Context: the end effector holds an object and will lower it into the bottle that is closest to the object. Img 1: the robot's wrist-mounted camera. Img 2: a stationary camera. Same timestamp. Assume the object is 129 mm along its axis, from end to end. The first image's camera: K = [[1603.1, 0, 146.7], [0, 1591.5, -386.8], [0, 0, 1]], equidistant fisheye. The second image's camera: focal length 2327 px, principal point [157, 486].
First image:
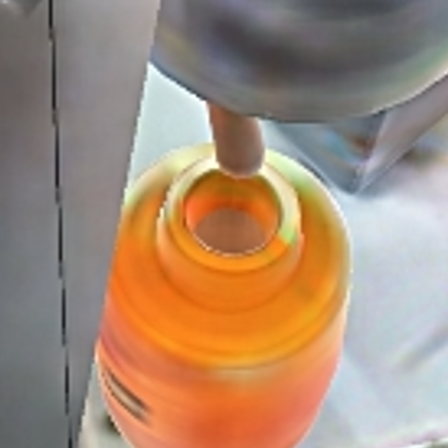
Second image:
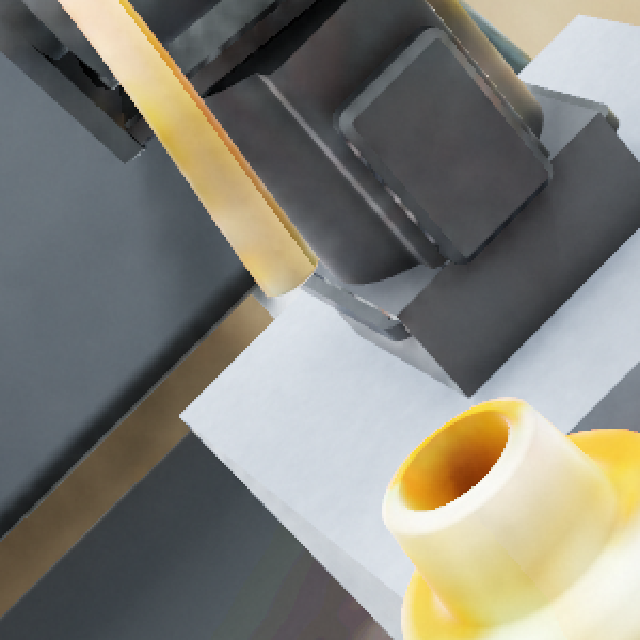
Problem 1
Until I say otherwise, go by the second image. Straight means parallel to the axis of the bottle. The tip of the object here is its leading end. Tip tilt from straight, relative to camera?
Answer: 9° toward the camera.
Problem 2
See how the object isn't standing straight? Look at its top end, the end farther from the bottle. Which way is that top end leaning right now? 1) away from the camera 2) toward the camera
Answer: 1
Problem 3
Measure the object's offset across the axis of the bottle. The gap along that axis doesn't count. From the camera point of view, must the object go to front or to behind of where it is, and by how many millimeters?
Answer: To front, 2.6 mm
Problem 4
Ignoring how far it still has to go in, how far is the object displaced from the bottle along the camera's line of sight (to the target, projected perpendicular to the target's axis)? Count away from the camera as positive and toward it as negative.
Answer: +2.6 mm
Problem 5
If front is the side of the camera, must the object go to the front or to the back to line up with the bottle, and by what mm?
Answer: To the front, 2.6 mm.
